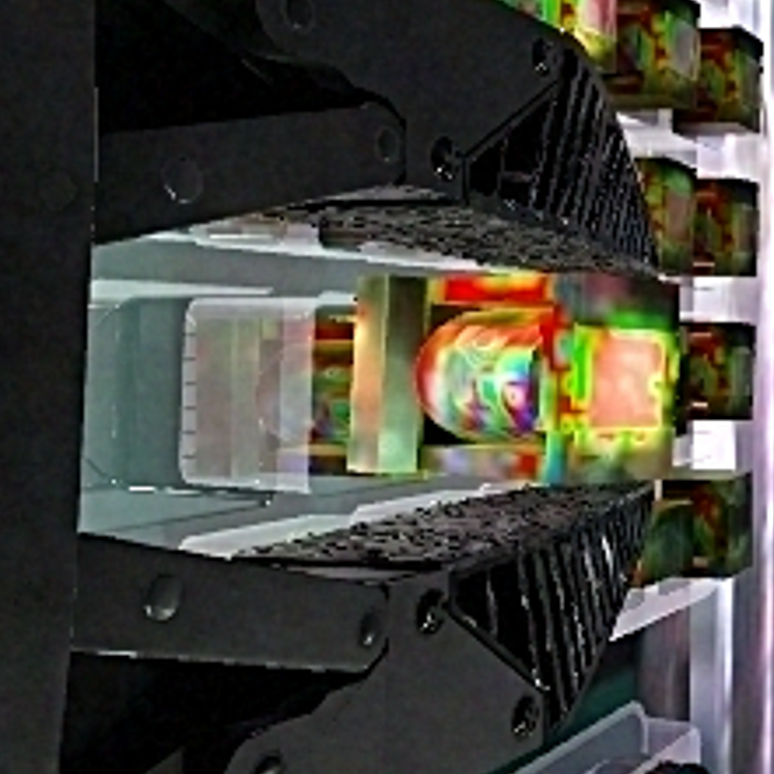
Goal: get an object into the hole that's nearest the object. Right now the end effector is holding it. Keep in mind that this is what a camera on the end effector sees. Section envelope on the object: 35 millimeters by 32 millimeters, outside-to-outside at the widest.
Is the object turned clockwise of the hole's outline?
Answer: Yes.
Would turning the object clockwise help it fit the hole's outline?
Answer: No.
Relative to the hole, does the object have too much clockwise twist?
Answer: Yes.
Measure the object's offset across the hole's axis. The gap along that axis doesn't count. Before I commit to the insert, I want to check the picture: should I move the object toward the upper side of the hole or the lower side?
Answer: Move it toward the lower side in the picture.
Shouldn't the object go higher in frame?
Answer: No
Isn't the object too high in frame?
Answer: Yes
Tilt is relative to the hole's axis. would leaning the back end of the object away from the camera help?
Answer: yes
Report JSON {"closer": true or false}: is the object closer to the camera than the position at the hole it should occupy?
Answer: {"closer": false}
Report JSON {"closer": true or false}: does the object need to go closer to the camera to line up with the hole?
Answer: {"closer": true}
